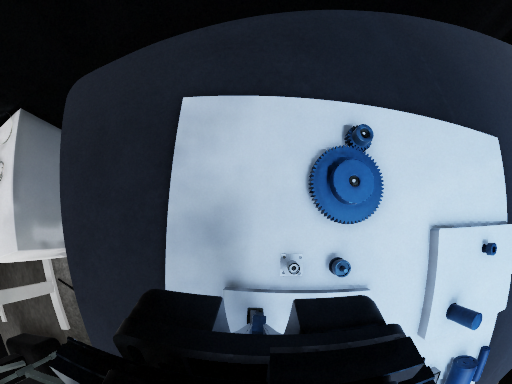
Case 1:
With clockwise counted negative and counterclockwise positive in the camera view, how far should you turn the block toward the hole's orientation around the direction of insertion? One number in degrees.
+6°
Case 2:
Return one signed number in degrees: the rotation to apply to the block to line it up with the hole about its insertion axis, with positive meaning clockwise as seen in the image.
-6
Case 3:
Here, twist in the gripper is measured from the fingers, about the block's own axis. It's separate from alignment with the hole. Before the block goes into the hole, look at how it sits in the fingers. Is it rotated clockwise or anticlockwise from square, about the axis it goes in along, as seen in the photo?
It's rotated clockwise from square.
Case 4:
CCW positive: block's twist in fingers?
-7°
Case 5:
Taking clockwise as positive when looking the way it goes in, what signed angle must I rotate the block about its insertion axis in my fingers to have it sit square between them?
-7°
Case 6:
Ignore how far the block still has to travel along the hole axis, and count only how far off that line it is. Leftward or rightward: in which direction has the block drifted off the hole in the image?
Rightward
